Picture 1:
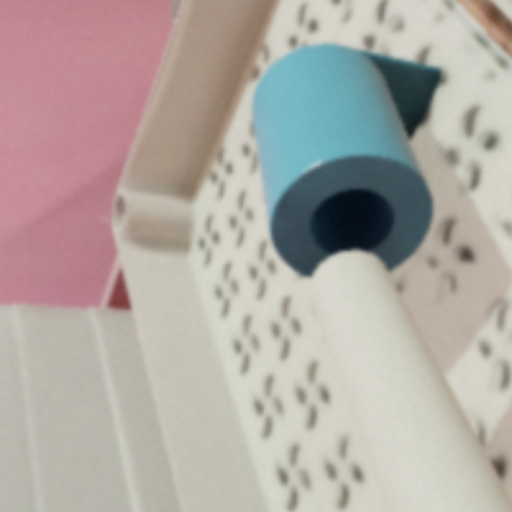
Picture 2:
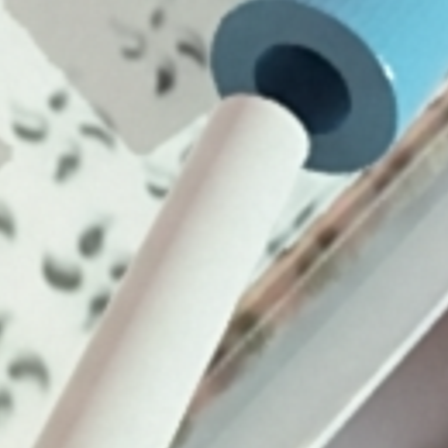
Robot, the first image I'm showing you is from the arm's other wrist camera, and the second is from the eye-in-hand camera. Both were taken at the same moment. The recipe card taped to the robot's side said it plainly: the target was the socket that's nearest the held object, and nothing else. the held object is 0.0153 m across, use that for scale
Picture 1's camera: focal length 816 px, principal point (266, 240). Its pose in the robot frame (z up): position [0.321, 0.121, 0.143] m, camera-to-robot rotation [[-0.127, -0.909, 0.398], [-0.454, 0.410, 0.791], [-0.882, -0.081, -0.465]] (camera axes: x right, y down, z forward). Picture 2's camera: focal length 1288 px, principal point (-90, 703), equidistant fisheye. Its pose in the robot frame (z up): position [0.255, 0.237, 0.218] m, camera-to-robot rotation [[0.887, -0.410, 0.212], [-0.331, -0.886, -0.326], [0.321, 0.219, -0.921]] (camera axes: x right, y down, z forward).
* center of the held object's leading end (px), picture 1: (349, 285)
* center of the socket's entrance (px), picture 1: (352, 223)
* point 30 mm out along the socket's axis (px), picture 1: (381, 329)
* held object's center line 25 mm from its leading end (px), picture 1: (386, 368)
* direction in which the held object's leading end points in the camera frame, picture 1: [-0.15, -0.49, 0.86]
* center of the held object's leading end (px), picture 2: (259, 133)
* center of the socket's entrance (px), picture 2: (301, 89)
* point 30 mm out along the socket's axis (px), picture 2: (214, 191)
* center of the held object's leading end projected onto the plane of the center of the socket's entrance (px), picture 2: (309, 74)
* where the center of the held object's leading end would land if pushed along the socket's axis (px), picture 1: (334, 226)

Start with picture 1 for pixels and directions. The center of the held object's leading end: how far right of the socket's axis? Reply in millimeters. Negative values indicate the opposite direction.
-4

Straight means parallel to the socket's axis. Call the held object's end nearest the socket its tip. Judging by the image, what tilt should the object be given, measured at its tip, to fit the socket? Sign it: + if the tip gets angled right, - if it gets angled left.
6°

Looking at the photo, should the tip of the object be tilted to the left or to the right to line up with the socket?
To the right.

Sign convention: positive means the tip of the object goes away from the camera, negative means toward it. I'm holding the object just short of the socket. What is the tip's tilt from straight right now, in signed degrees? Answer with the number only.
9

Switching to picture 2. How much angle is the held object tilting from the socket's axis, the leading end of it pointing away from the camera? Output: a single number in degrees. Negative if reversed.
-3
